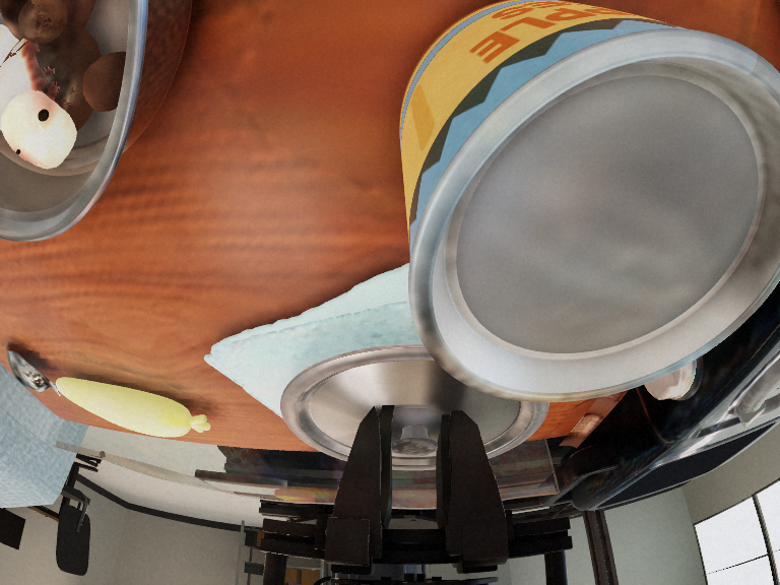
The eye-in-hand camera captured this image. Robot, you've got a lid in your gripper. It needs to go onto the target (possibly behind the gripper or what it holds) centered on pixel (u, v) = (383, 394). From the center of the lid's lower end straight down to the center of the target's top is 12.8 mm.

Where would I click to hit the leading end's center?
(414, 419)

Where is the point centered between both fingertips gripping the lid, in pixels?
(415, 426)

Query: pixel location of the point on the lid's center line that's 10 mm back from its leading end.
(414, 442)

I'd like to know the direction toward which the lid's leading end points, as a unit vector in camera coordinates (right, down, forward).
[0.03, -0.70, 0.72]

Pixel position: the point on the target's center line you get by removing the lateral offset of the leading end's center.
(384, 422)

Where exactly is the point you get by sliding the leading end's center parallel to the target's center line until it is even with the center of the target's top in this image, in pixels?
(412, 390)

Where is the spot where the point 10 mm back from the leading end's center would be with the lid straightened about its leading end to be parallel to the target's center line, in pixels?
(416, 443)

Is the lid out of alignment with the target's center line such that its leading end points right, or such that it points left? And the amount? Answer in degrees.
3° right

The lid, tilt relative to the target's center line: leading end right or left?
right

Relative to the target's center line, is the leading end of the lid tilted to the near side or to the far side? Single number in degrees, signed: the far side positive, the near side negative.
1

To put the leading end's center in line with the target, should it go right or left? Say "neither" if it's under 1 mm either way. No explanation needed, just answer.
left

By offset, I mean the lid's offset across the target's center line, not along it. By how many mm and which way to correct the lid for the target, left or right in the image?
12 mm left

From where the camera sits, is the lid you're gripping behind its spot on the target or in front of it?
In front

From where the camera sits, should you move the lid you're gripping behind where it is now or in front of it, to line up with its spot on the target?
Behind
